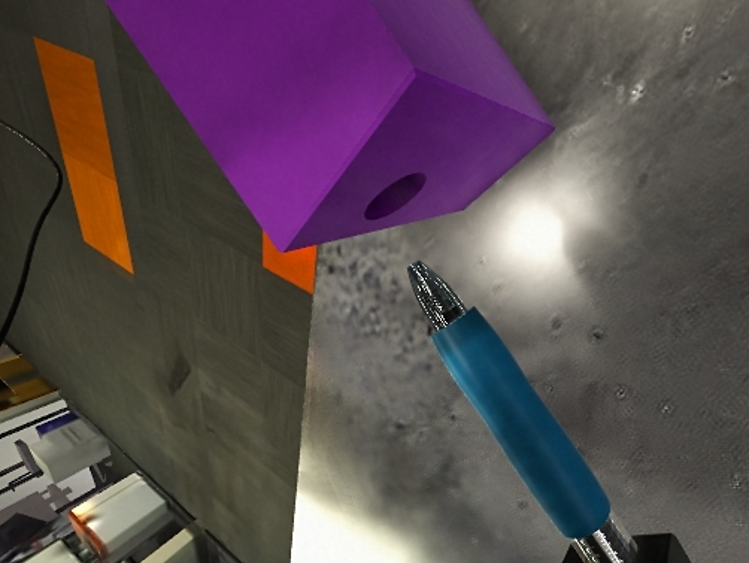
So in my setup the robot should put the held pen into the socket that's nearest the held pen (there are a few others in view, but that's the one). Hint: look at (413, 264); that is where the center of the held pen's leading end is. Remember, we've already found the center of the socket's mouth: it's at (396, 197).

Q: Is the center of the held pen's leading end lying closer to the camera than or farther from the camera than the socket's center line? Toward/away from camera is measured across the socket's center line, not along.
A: closer
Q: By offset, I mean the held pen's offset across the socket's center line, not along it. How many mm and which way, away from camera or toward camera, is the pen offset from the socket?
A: 2.1 mm toward the camera.
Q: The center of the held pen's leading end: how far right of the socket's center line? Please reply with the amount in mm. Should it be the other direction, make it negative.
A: -4.2
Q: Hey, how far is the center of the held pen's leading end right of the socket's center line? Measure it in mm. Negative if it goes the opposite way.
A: -4.2
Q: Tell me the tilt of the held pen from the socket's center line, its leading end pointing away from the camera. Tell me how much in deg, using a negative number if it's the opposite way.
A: 1
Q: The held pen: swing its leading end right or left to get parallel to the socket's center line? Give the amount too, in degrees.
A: 0°
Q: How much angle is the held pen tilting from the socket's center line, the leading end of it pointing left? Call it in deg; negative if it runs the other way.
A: 0
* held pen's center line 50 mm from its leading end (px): (570, 495)
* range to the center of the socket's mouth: 6.8 cm
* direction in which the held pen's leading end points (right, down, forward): [-0.56, -0.83, -0.01]
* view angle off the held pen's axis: 81°
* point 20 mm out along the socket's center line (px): (457, 287)
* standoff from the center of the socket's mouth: 12.2 mm
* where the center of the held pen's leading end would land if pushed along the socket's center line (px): (374, 207)
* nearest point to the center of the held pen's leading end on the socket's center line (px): (433, 252)
